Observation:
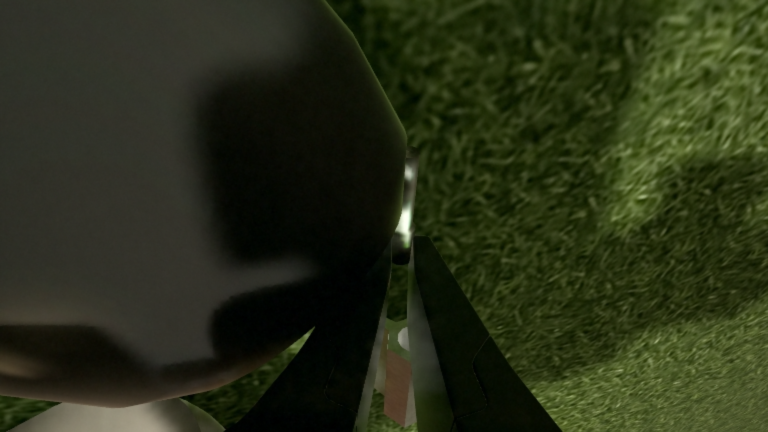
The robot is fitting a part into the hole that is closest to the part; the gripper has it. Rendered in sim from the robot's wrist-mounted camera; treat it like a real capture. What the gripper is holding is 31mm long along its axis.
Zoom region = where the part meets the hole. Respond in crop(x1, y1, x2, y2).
crop(250, 140, 530, 420)
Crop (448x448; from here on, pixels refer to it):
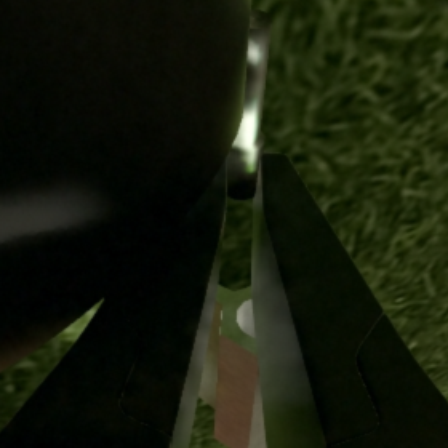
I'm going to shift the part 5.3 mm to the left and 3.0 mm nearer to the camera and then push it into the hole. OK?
Not yet. That move goes the wrong way. Move the part 5.3 mm to the right and 3.0 mm nearer to the camera. Then guide it straight in.
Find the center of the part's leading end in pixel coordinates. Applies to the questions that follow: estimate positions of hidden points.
(240, 186)
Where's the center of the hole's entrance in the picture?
(260, 317)
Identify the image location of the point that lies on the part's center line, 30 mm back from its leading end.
(254, 25)
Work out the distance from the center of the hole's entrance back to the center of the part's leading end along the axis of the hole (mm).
29.3 mm
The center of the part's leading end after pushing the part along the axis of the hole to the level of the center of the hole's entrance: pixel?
(232, 300)
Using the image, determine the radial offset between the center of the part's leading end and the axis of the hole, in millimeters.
6.0 mm
